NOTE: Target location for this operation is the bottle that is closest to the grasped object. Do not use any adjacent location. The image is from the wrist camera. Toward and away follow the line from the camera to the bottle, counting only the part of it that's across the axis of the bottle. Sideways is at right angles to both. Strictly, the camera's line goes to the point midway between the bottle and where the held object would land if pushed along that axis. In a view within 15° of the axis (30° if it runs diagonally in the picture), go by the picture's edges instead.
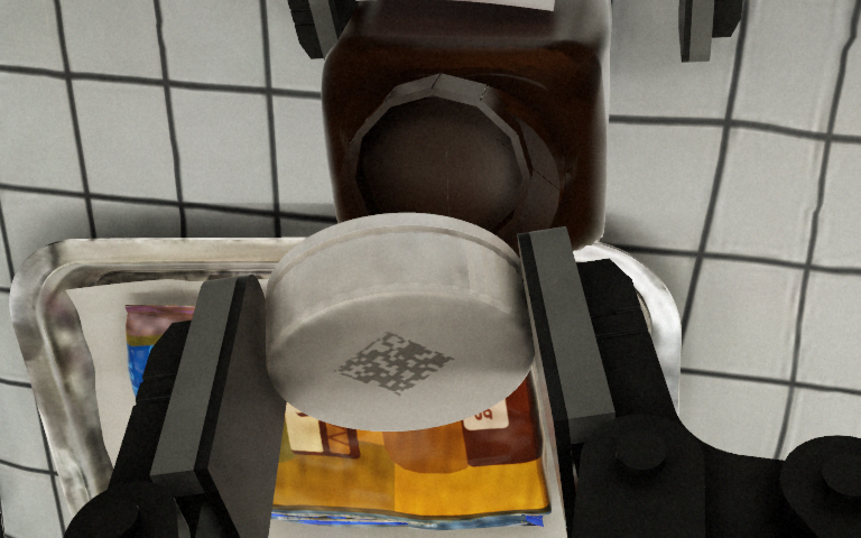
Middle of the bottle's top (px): (437, 177)
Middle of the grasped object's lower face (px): (397, 296)
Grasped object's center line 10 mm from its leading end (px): (401, 353)
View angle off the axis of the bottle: 23.4 degrees
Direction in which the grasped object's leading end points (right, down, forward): [-0.08, -0.79, 0.61]
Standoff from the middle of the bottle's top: 35.0 mm
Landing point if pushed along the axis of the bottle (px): (437, 206)

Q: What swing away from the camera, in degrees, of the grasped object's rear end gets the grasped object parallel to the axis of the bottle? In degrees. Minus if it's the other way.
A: -19.7

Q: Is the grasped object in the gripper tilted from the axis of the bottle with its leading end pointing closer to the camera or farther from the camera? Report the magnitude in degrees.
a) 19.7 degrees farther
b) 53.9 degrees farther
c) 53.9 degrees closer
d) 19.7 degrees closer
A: d

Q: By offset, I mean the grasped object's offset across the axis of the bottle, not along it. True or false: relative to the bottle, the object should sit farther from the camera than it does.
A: False

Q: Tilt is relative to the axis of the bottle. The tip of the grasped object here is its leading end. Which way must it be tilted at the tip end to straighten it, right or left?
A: right
